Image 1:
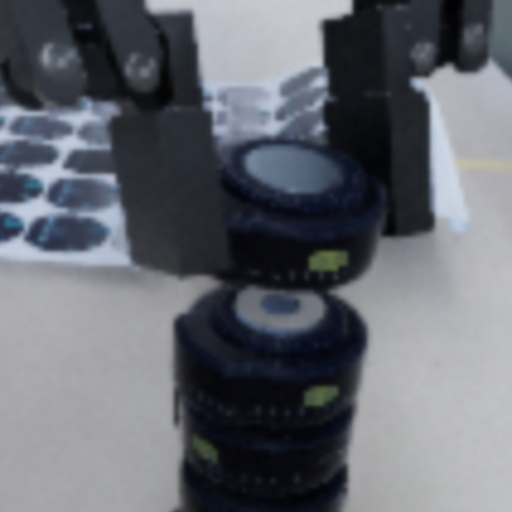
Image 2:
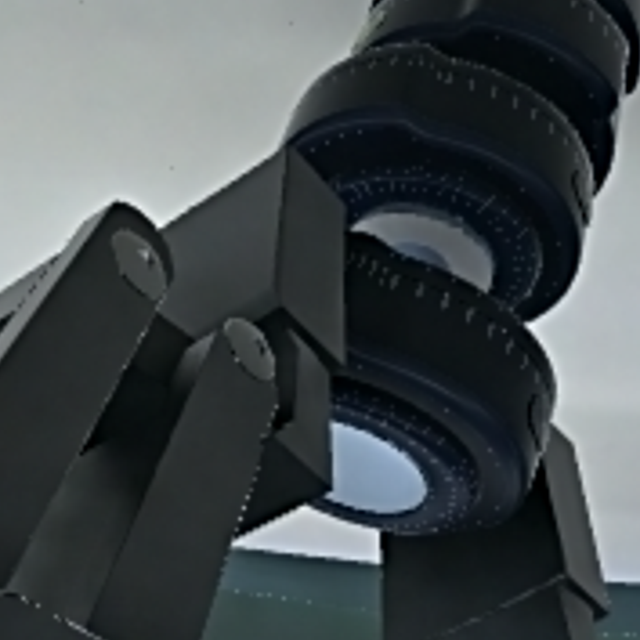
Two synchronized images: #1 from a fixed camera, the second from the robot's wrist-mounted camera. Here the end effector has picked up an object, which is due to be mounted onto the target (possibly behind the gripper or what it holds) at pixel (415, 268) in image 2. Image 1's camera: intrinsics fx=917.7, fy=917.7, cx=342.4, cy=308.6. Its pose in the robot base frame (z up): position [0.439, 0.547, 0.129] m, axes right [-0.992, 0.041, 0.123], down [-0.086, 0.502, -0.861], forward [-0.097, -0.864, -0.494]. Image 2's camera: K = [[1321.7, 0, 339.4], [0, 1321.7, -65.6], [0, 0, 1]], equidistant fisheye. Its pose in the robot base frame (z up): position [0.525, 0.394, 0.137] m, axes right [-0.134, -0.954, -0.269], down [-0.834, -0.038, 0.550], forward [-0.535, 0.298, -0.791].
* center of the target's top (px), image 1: [280, 303]
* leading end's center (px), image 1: [276, 239]
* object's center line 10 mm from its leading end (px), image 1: [284, 181]
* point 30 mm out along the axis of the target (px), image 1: [299, 118]
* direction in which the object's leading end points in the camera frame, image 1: [-0.17, 0.81, 0.56]
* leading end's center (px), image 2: [387, 346]
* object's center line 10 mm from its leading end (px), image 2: [347, 439]
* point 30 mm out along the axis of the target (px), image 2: [325, 543]
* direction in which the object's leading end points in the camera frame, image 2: [0.35, -0.58, 0.74]
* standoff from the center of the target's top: 10.7 mm
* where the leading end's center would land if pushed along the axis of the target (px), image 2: [416, 257]
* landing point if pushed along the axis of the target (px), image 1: [270, 301]

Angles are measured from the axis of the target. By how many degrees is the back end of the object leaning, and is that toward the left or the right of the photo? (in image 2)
4°, toward the left.

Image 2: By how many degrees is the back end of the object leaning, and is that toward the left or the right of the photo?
4°, toward the left.

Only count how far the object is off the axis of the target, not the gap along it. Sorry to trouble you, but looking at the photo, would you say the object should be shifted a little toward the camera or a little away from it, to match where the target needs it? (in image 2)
away

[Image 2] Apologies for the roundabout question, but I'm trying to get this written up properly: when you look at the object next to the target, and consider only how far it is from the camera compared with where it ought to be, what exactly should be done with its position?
Move it farther from the camera

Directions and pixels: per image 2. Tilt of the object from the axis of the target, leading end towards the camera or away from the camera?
towards

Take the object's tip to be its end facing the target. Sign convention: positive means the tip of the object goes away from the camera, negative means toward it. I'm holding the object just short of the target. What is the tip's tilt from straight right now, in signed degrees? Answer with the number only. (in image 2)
-4

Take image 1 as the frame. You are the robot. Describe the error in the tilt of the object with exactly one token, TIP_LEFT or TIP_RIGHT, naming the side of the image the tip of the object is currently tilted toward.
TIP_LEFT

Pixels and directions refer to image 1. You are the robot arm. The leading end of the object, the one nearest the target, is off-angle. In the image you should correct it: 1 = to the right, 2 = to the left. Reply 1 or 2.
1
